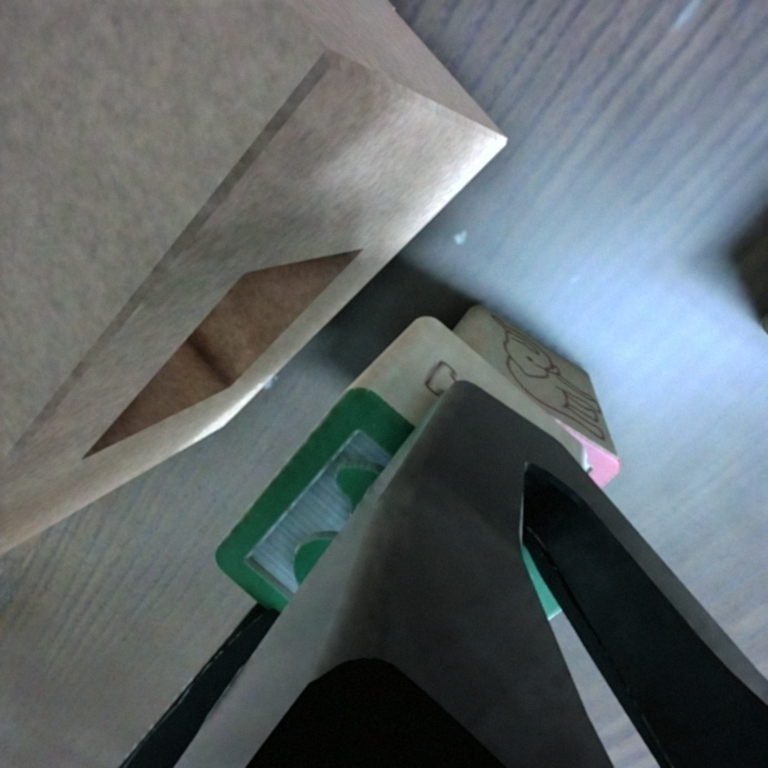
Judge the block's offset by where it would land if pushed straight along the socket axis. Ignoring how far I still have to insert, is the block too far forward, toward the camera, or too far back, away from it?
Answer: It's too far back.
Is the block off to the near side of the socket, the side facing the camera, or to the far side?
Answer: far
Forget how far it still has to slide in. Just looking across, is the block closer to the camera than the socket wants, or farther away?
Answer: farther away
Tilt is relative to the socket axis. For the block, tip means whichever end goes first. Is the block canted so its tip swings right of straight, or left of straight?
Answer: Left
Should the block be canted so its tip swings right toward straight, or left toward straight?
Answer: Right
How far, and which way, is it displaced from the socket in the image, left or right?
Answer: 1.9 mm right
